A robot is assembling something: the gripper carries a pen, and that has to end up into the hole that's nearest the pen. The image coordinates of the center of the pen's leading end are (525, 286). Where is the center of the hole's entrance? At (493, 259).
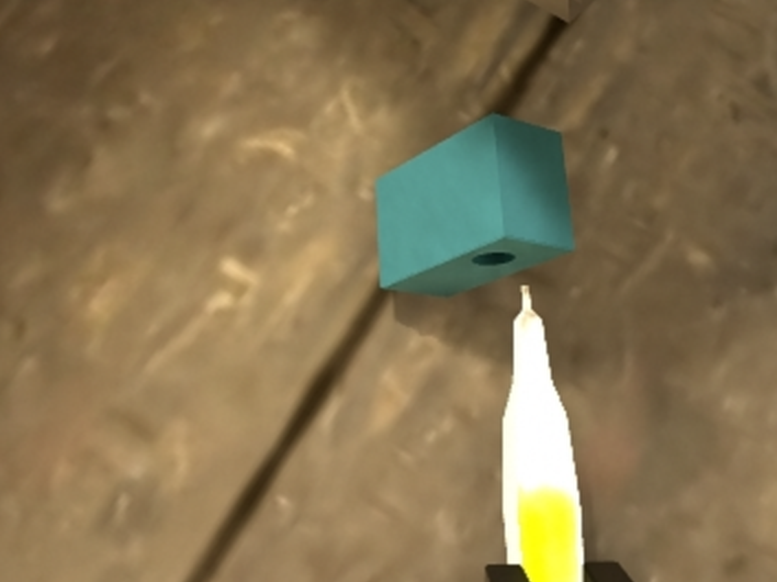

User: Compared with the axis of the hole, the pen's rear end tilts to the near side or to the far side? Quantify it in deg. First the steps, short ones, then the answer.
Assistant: If it were straight, the pen would be seen about 75° from end-on
It's seen about 75° from end-on
Its rear end leans 75 - 75 = 0°
Final answer: 0 degrees
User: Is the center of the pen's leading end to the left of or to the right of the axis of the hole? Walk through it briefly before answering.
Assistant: Leading end at (525, 286), hole at (493, 259)
Gap along the axis ≈ 5.6 mm
Pushed straight in, it lands at (522, 261)
Its miss has a component of 29.0 px right
Scale that way ≈ 4.55 px/mm
Offset = 29.0 / 4.55 = 6.4 mm
Final answer: right
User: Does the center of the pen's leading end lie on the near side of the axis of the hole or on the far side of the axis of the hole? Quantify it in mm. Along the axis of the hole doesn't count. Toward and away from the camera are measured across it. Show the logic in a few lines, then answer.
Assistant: Leading end at (525, 286), hole at (493, 259)
Gap along the axis ≈ 5.6 mm
Pushed straight in, it lands at (522, 261)
Its miss has a component of 5.3 px to the far side
Scale that way ≈ 1.27 px/mm
Offset = 5.3 / 1.27 = 4.2 mm
Final answer: far side, 4.2 mm
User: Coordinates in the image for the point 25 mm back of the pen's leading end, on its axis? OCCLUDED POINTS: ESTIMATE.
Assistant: (533, 400)
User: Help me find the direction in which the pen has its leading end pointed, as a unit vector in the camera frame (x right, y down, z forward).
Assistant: [-0.03, -0.94, 0.33]
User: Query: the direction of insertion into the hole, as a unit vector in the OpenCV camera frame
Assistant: [-0.05, -0.94, 0.34]
